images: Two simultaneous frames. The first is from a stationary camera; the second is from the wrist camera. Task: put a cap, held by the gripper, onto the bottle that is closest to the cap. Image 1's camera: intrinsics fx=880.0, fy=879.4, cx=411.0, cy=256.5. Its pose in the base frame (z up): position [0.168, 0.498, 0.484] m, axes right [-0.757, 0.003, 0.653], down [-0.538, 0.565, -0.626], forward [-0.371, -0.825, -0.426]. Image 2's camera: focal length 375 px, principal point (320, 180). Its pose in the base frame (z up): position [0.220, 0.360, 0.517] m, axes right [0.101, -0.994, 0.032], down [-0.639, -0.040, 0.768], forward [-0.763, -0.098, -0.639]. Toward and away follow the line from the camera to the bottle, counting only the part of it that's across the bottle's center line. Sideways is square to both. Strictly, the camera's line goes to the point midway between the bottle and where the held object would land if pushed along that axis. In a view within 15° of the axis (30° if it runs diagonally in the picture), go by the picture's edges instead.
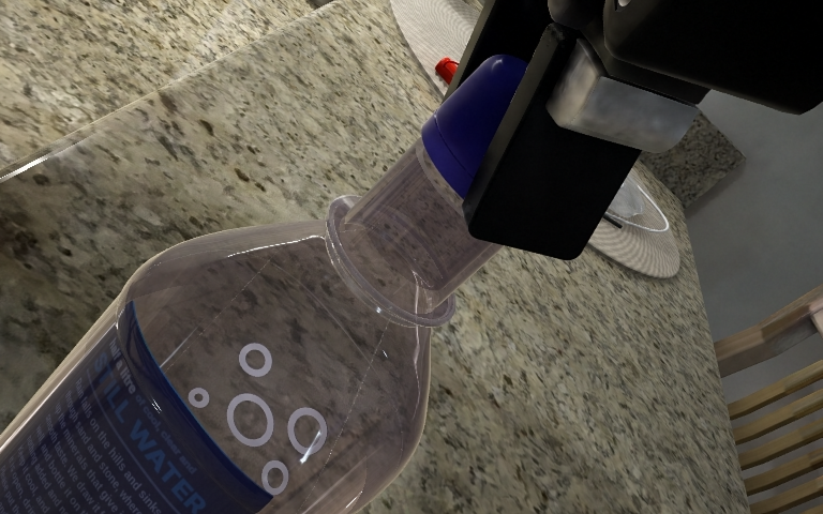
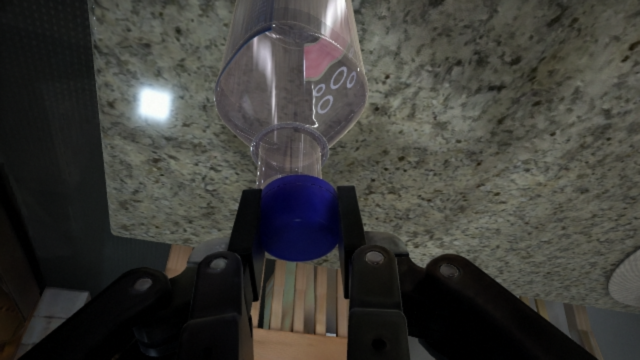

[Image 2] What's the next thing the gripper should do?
Shift the cap 3.8 mm left and 2.7 mm to the near side. Then slide it straight on.
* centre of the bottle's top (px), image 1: (467, 187)
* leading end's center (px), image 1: (481, 179)
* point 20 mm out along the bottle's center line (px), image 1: (545, 111)
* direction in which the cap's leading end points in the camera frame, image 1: [-0.64, 0.64, 0.43]
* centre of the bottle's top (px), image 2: (289, 192)
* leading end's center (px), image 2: (299, 200)
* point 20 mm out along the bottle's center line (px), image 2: (287, 238)
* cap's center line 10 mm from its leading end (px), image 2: (299, 221)
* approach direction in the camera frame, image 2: [-0.03, -0.77, 0.64]
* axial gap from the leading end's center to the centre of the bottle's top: 1.5 mm
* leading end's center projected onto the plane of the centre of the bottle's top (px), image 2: (299, 197)
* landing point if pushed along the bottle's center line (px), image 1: (476, 184)
